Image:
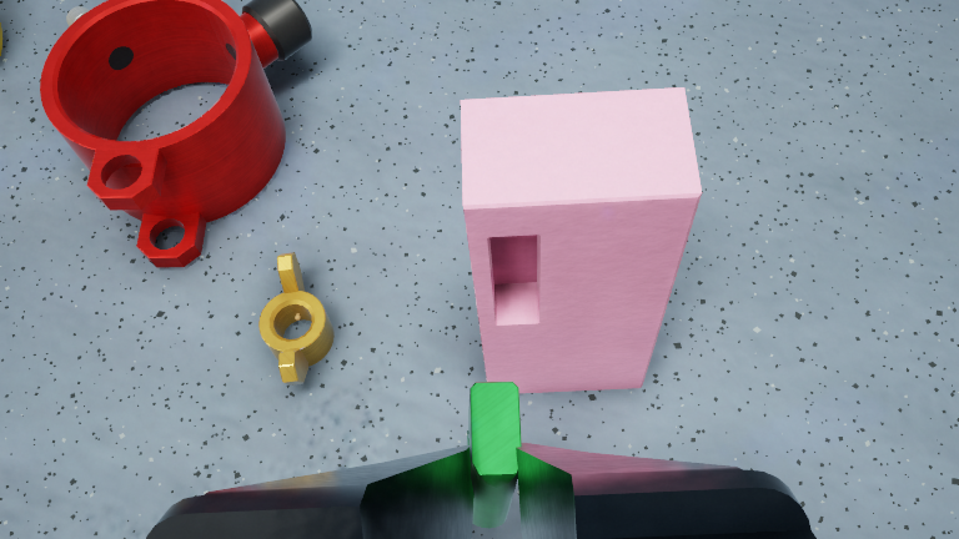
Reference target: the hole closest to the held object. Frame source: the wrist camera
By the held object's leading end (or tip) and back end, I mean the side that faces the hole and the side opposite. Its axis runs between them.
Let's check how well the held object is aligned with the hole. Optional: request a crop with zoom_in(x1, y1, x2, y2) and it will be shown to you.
zoom_in(190, 49, 680, 539)
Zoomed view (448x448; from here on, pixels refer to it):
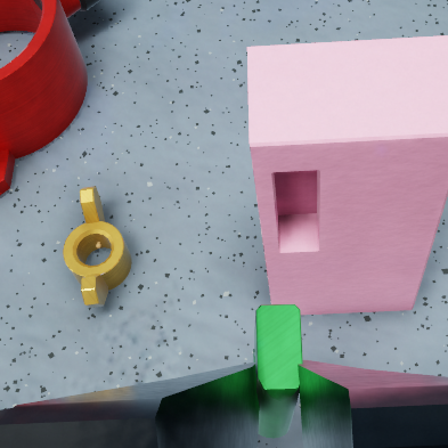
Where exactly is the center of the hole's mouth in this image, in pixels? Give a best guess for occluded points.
[297, 215]
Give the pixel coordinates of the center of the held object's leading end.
[273, 336]
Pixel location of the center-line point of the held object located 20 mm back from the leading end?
[276, 417]
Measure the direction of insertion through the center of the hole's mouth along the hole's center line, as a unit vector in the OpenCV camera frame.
[-0.03, -0.89, 0.46]
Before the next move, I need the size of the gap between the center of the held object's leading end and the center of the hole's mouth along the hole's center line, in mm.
35 mm
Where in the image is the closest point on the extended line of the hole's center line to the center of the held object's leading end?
[303, 338]
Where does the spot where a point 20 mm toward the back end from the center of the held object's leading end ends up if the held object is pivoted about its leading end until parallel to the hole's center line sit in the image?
[276, 417]
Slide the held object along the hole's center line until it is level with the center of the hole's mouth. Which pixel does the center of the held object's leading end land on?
[269, 212]
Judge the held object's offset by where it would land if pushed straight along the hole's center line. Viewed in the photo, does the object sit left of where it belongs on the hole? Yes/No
Yes
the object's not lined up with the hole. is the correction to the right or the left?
to the right
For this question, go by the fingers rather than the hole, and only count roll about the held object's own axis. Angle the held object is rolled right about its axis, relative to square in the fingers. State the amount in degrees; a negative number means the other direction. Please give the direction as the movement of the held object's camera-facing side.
6.0
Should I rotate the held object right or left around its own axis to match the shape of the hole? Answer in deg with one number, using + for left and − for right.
4.8
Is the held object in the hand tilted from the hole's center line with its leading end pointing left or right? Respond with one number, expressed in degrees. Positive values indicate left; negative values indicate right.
0.0
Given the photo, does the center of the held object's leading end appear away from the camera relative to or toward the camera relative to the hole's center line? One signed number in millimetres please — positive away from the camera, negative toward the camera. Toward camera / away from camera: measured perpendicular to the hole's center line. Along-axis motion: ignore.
-3
